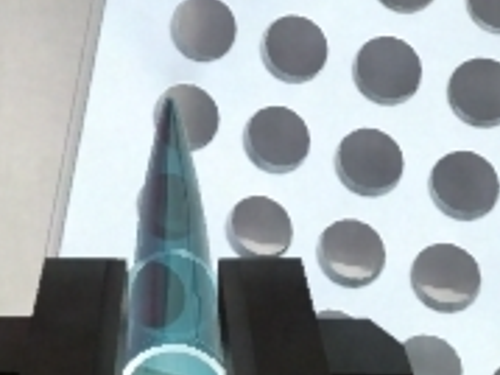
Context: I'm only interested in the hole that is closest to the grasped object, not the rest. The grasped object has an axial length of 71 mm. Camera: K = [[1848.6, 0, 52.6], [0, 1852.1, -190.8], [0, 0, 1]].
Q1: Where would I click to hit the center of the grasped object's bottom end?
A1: [170, 102]
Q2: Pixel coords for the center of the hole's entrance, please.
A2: [186, 117]
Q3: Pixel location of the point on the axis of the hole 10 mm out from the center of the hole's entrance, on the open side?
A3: [167, 133]
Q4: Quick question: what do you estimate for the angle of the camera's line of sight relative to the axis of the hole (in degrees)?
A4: 15.7°
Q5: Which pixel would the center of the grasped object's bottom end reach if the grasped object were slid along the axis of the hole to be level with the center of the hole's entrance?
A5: [172, 101]
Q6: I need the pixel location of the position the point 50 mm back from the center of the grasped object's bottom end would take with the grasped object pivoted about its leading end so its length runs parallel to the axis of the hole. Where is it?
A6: [50, 199]
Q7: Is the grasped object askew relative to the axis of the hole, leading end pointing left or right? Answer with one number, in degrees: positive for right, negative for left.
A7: -12.4
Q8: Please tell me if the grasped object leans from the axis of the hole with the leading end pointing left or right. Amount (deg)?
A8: Left, 12.4°
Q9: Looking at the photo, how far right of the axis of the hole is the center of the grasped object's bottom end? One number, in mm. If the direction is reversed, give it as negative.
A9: -1.6
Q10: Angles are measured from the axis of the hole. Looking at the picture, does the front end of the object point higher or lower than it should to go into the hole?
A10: higher
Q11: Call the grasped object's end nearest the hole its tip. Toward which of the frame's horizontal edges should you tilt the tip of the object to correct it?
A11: Toward the bottom edge
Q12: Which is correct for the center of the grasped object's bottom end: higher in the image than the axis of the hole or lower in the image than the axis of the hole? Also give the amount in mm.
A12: Higher, 1.7 mm
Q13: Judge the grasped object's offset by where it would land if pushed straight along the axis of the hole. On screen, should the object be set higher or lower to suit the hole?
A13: lower
